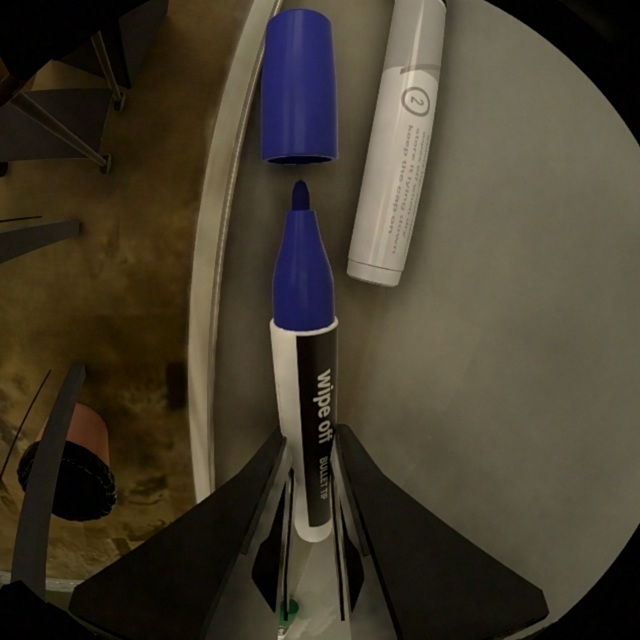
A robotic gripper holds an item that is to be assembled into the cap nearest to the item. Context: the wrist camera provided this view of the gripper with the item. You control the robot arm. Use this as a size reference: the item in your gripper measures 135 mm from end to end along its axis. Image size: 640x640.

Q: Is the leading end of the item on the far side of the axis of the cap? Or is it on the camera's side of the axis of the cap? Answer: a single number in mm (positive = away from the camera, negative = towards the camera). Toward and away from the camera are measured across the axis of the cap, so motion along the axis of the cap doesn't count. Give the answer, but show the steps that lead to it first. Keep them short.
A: Leading end at (300, 179), cap at (299, 160)
Gap along the axis ≈ 4.8 mm
Pushed straight in, it lands at (299, 159)
Its miss has a component of 0.9 px towards the camera
Scale that way ≈ 0.52 px/mm
Offset = 0.9 / 0.52 = 1.7 mm
So: -1.7

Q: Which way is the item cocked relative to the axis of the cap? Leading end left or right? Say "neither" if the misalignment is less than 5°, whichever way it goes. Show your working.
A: Leading end at (300, 179)
50 mm back along its center line: (306, 371)
If it were straight, that would be at (305, 369)
The difference has a component of 0.6 px right
At about 3.61 px/mm, that's 0.6 / 3.61 = 0.2 mm
Its tail end leans asin(0.2 / 50) = 0° that way
So: neither

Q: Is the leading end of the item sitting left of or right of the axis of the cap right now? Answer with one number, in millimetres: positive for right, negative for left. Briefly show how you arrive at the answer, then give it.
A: Leading end at (300, 179), cap at (299, 160)
Gap along the axis ≈ 4.8 mm
Pushed straight in, it lands at (299, 159)
Its miss has a component of 0.3 px right
Scale that way ≈ 4.33 px/mm
Offset = 0.3 / 4.33 = 0.1 mm
So: 0.1

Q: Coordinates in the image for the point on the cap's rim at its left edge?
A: (267, 161)

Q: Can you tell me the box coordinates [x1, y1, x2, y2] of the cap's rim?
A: [267, 155, 331, 163]

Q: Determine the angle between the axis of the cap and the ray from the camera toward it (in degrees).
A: 83

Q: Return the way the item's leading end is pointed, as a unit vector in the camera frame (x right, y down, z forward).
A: [-0.01, -0.93, -0.37]

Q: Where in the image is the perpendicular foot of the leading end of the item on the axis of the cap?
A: (299, 179)
